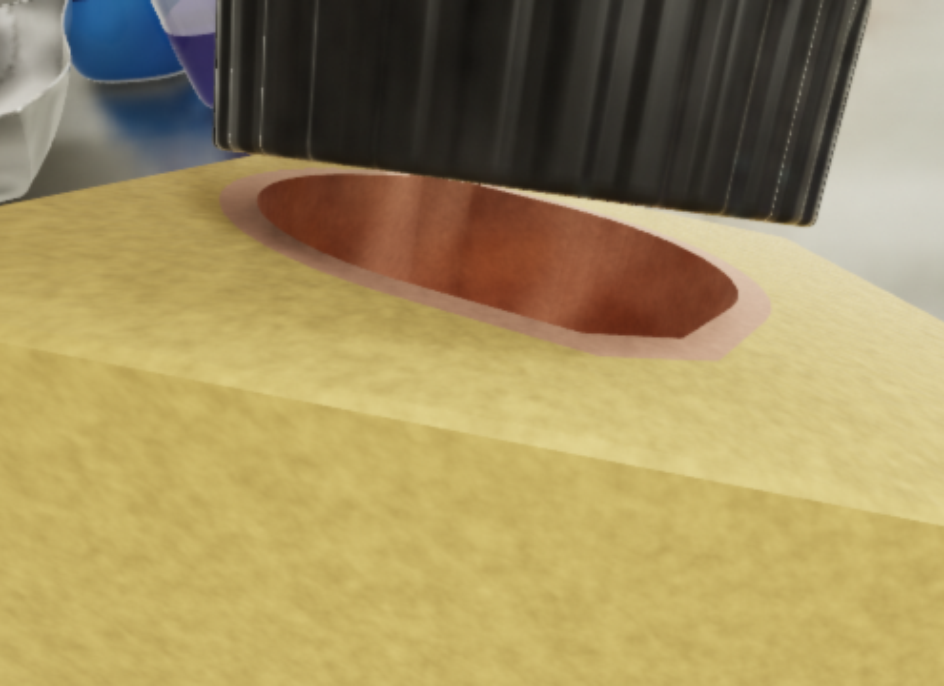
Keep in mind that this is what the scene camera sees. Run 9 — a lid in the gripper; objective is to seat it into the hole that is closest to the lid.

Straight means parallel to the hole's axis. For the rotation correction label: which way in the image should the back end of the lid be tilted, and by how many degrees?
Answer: Right, 4°

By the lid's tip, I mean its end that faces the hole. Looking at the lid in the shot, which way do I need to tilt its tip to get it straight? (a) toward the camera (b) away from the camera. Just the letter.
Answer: b

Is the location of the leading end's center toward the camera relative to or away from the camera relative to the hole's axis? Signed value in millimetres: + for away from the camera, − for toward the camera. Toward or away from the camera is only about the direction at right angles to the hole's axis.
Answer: -11.8

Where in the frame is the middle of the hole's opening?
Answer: [505, 228]

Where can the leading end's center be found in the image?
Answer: [514, 189]

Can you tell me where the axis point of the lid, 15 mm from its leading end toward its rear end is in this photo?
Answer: [531, 62]

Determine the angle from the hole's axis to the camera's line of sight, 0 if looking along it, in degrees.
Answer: 78°

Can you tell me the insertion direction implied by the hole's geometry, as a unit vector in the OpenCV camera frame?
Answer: [-0.19, 0.90, 0.40]

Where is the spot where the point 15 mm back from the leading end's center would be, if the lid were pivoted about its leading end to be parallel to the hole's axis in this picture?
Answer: [540, 61]

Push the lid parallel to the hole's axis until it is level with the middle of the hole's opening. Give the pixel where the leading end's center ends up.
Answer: [502, 246]
